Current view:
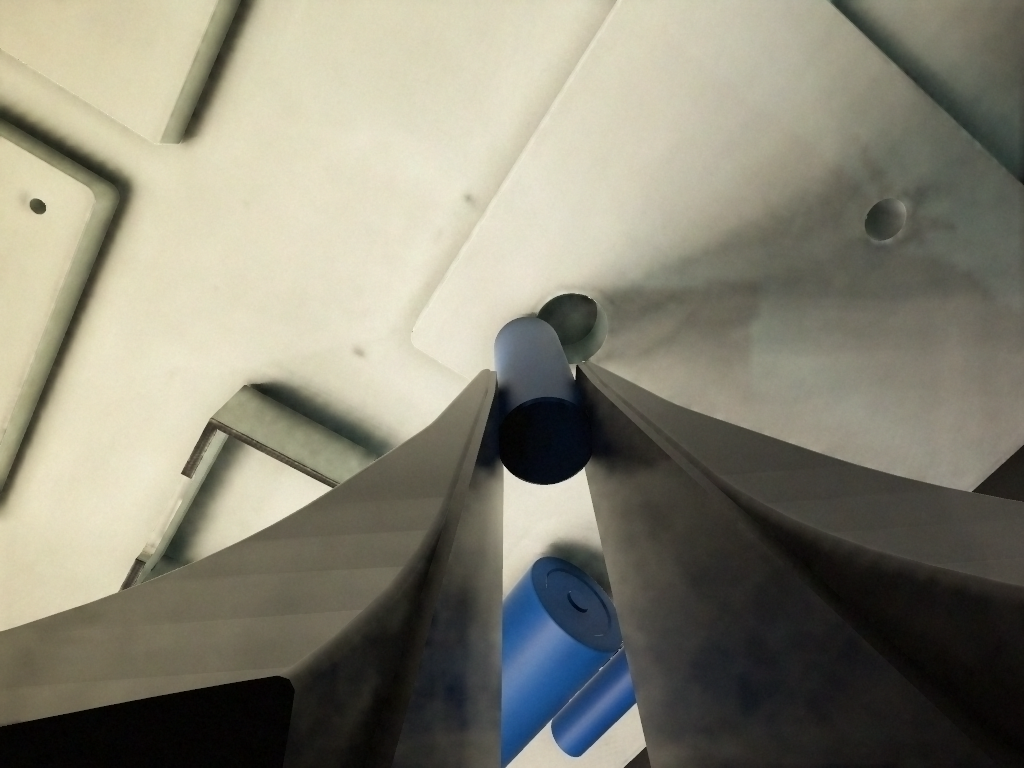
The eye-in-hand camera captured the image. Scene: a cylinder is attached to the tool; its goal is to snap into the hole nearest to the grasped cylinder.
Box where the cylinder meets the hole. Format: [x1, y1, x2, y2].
[420, 250, 710, 540]
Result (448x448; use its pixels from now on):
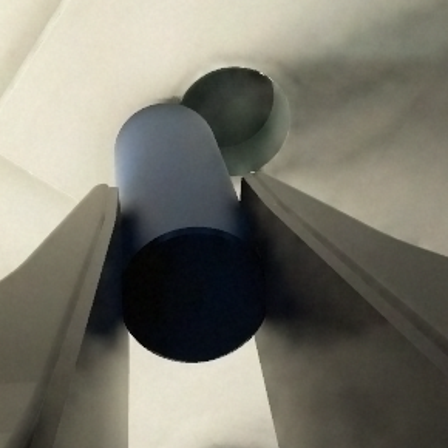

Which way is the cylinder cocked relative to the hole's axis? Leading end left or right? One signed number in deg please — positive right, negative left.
-1

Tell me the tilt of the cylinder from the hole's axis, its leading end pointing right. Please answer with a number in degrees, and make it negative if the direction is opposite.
-1

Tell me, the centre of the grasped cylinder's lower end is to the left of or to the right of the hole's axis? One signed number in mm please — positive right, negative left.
-11.1

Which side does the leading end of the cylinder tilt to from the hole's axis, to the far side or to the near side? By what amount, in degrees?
far side, 1°

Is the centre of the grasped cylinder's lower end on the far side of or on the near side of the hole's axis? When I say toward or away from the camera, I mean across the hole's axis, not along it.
far side

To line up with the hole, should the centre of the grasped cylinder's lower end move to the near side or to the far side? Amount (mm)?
near side, 1.0 mm
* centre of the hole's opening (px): [232, 122]
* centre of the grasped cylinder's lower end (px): [165, 151]
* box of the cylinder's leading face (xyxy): [114, 102, 215, 199]
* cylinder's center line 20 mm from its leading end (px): [174, 198]
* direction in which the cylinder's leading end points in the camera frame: [-0.04, -0.36, 0.93]
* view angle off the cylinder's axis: 18°
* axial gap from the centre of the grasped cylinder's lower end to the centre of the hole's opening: 1.0 mm
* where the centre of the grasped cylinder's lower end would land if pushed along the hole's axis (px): [164, 149]
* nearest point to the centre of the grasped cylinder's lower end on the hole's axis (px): [233, 124]
